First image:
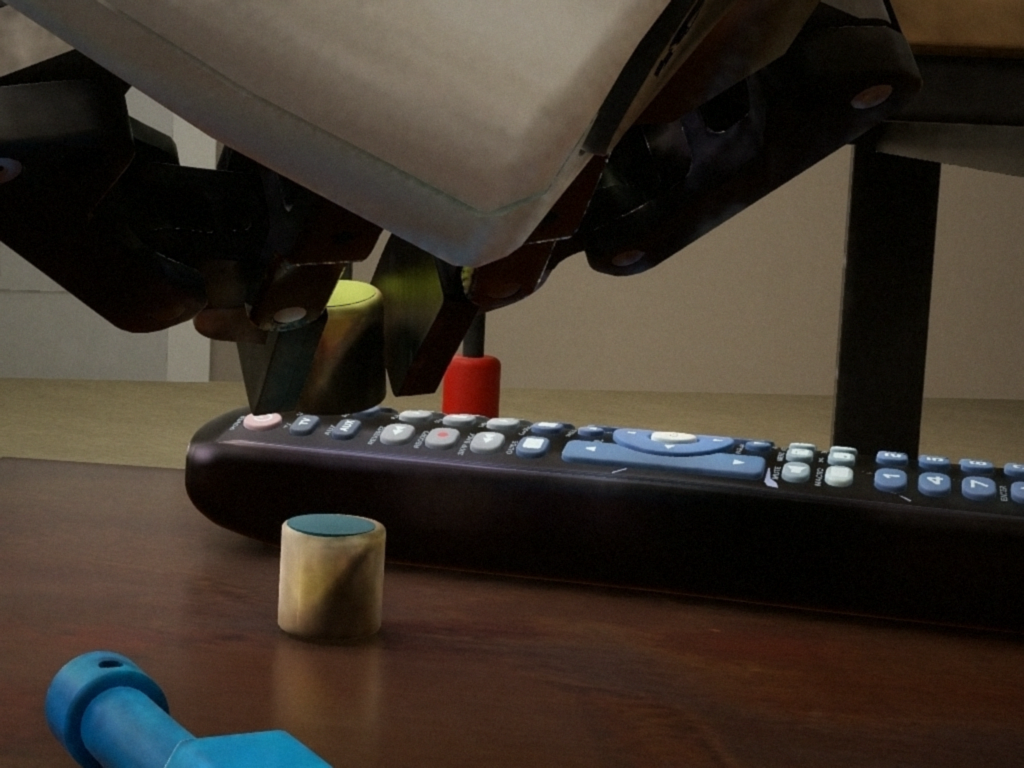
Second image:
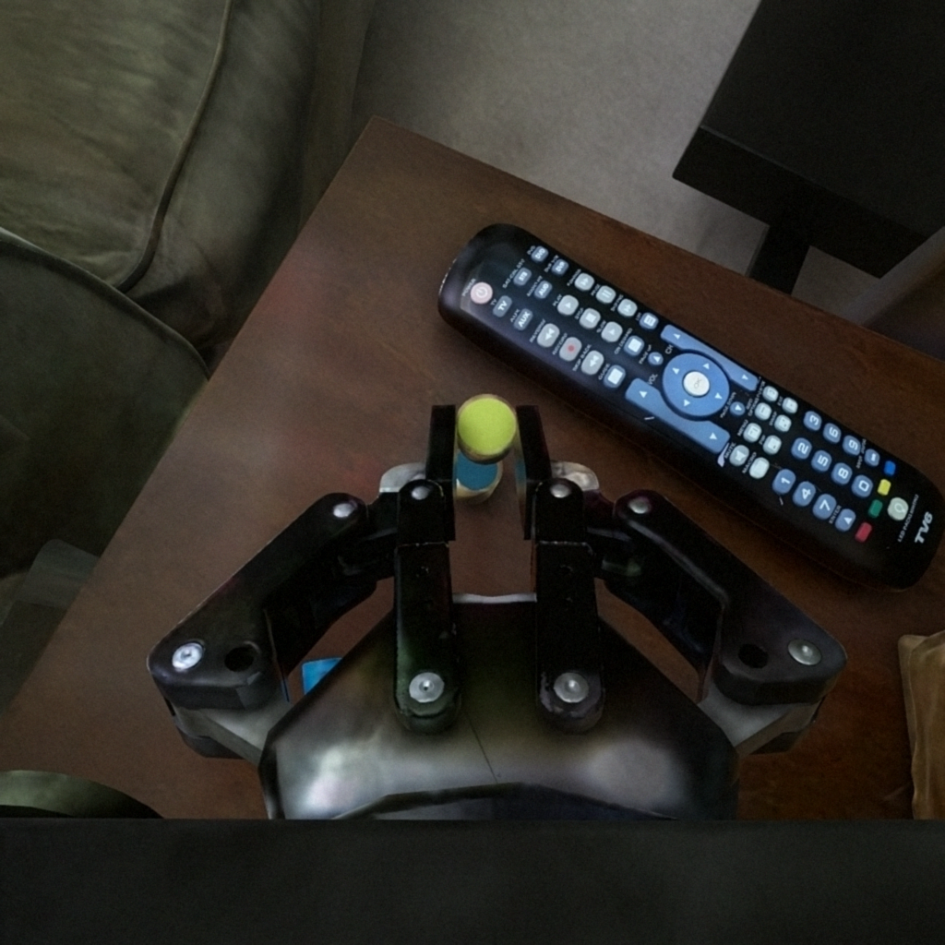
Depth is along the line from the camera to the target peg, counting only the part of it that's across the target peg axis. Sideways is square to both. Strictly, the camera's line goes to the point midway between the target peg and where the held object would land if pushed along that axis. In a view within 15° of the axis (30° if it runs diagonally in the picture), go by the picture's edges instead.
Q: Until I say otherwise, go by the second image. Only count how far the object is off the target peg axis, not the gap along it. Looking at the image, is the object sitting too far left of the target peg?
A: Yes
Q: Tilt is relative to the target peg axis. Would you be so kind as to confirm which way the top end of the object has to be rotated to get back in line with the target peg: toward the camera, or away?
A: Away
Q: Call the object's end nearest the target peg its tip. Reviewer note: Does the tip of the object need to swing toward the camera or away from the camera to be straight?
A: The tip needs to swing 11.9° toward the camera.
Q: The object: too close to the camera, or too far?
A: Too far
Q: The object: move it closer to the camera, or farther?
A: Closer
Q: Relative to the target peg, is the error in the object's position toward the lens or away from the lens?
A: Away from the lens
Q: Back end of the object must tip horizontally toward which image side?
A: Right
